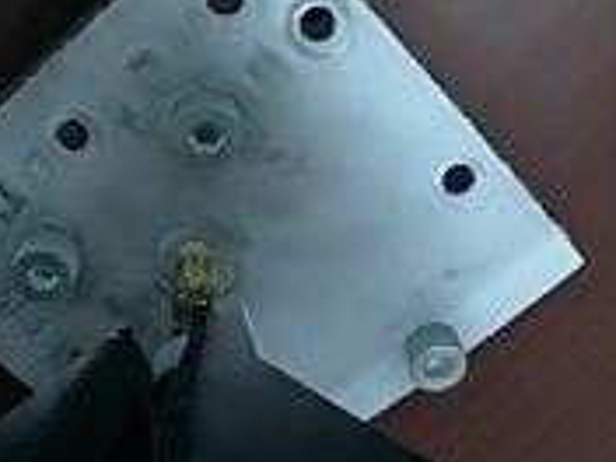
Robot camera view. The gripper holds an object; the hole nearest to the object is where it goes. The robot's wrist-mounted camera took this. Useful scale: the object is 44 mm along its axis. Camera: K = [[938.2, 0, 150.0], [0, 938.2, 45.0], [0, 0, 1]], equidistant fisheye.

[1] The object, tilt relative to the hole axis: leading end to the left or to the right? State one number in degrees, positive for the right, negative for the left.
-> -1

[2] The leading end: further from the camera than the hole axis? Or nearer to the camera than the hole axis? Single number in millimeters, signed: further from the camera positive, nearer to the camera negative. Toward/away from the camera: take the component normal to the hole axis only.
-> -6.1

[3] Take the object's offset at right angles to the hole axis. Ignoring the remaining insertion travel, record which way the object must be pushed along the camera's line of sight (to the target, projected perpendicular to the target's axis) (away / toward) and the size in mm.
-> Away, 6.1 mm

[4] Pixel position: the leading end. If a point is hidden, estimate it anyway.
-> (195, 256)

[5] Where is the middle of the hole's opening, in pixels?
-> (196, 258)

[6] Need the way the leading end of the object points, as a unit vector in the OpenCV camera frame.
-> [0.05, -0.30, 0.95]

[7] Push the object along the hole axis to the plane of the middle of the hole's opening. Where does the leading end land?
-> (196, 232)

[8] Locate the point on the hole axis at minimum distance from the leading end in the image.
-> (195, 282)
